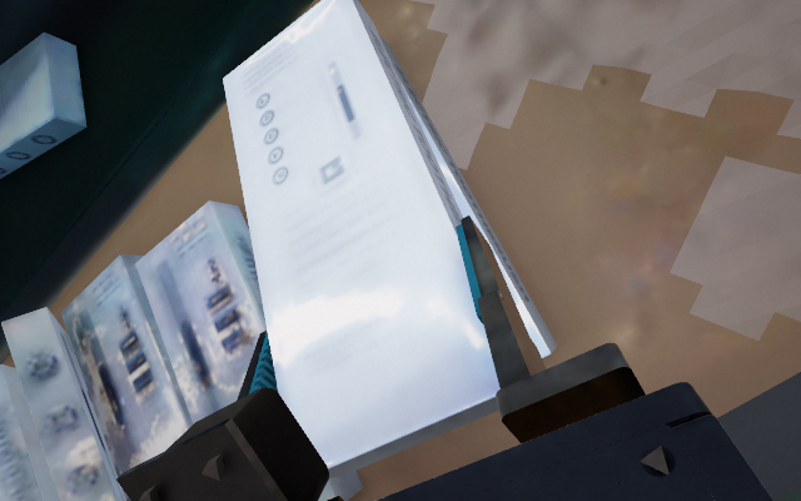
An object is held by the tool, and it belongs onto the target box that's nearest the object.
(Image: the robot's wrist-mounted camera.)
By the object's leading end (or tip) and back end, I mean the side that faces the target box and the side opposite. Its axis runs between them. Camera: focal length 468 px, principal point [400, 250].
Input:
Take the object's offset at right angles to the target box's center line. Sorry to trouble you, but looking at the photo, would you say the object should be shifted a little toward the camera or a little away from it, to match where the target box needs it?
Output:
away

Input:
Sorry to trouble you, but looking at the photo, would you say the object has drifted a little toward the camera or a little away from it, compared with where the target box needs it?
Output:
toward

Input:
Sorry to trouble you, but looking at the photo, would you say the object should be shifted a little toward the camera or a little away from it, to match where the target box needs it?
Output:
away

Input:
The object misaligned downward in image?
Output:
Yes

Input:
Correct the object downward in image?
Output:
No

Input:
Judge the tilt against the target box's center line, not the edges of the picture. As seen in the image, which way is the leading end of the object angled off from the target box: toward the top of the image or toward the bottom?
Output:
bottom

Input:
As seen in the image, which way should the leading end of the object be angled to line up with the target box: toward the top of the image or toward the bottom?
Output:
top

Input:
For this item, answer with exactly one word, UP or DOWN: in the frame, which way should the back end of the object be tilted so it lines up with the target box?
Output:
DOWN

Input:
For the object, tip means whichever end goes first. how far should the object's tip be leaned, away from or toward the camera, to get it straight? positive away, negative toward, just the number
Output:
+9°
